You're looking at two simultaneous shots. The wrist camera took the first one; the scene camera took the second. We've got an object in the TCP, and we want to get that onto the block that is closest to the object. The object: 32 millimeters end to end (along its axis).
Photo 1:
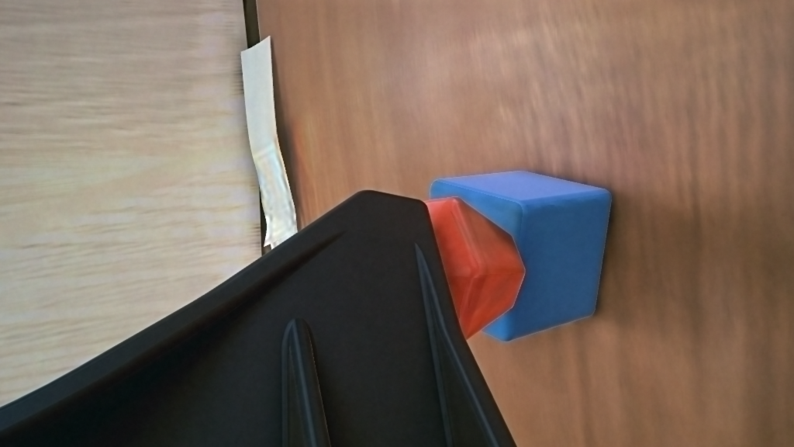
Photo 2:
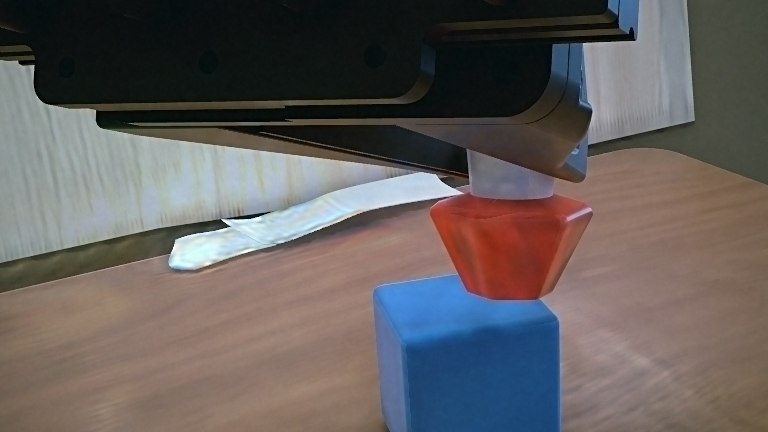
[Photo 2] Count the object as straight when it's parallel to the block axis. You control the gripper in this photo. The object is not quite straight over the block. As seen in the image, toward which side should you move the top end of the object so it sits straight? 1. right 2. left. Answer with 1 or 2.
2
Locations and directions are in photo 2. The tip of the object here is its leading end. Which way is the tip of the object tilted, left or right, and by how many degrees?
Left, 3 degrees
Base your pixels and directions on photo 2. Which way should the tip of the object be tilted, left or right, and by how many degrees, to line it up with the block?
Right, 3 degrees
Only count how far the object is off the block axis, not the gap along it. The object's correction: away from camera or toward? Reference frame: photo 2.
Away from the camera.
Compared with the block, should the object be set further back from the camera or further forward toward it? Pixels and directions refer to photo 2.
Further back
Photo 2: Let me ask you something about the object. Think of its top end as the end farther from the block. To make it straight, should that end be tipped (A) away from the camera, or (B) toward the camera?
B
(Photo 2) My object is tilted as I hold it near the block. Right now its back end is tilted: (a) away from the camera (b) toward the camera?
a
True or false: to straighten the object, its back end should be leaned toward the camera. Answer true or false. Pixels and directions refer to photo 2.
true
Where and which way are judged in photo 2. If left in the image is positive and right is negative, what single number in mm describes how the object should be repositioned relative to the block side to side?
+8.9 mm
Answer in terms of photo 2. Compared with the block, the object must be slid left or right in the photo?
Left
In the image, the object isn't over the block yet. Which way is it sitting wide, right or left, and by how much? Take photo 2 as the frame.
Right, 8.9 mm
